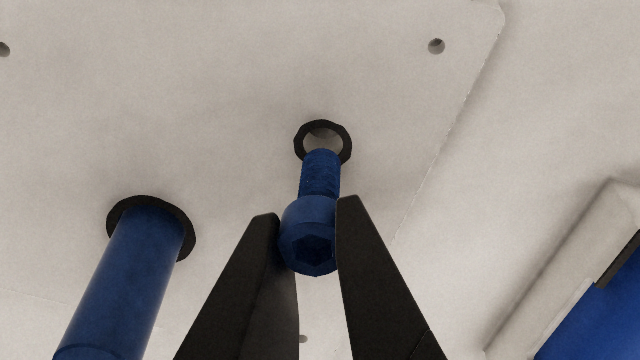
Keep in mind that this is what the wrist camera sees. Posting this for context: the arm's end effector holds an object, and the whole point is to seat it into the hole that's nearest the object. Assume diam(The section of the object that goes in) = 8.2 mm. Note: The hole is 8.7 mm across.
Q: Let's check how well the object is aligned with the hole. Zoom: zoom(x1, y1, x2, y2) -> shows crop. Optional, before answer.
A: zoom(250, 100, 430, 280)
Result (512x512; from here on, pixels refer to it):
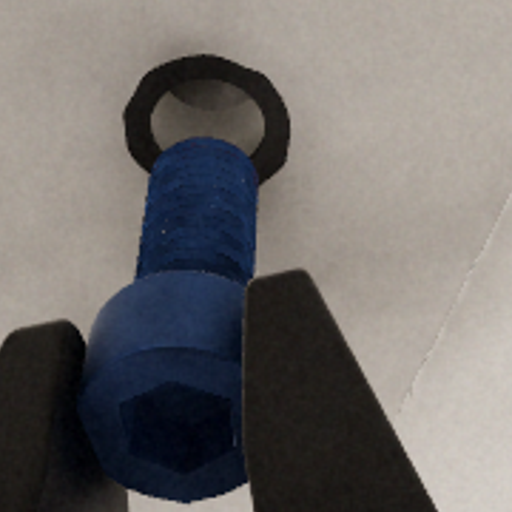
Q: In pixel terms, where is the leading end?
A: [203, 179]
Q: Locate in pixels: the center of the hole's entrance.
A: [207, 129]
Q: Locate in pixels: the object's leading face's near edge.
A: [207, 132]
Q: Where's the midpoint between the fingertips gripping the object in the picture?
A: [167, 349]
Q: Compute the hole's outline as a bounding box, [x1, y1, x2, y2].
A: [149, 79, 264, 177]
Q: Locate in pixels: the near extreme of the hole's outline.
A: [211, 79]
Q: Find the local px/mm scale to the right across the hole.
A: 13.1
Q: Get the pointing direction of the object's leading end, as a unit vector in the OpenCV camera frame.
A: [0.06, -0.56, 0.82]
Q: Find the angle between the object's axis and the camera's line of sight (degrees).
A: 33°
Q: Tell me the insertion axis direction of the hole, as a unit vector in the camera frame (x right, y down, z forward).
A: [0.05, -0.57, 0.82]
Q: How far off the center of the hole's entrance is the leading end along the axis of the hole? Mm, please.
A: 4.7 mm
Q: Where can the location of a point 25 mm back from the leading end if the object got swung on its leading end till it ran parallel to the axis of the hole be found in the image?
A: [186, 395]
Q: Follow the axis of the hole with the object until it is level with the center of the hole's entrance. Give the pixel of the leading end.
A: [206, 145]
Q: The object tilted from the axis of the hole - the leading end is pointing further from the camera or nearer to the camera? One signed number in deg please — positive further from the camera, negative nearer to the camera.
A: 0
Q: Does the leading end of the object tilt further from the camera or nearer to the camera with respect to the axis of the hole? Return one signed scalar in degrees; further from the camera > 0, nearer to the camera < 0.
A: 0
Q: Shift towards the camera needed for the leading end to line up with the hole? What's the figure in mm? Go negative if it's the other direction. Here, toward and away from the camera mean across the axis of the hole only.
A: 1.5
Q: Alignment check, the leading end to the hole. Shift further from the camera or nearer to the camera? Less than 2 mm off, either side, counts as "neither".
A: neither
